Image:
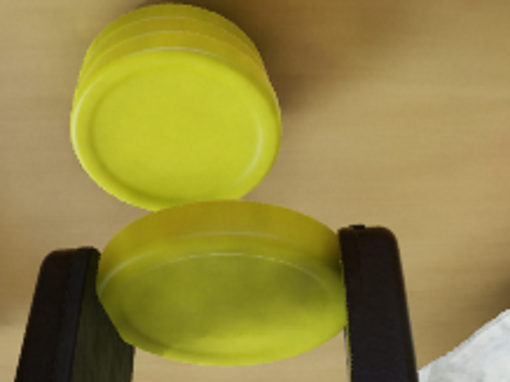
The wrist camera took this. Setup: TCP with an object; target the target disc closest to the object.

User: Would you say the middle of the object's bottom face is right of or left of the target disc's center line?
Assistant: right

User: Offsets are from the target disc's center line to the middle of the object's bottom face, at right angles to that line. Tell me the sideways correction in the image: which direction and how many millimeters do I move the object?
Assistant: Left, 7.6 mm

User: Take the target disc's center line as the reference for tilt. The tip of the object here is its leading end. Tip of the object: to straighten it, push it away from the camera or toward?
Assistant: Away

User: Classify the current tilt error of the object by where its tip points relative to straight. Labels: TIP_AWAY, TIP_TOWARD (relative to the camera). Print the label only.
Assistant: TIP_TOWARD

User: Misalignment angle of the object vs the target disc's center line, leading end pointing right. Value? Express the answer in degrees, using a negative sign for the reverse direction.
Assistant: 0

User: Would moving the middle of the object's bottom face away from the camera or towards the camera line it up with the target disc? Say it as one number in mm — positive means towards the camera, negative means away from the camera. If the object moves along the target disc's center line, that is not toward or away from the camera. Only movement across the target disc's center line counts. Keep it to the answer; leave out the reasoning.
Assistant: +2.3

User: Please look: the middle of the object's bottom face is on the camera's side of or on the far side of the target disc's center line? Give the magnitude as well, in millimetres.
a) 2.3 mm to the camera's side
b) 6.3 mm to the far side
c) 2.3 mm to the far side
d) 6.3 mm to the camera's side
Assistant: c

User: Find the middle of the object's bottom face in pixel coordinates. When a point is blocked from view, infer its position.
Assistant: (226, 275)

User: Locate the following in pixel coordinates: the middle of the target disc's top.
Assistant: (174, 142)

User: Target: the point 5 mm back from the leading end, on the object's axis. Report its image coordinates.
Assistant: (226, 311)

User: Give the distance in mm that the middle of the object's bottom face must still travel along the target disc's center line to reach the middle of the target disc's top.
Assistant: 22.9 mm

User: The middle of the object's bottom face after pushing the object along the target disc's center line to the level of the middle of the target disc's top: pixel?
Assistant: (225, 155)

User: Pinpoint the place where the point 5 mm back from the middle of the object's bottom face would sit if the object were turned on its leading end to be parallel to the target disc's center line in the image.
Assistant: (226, 308)
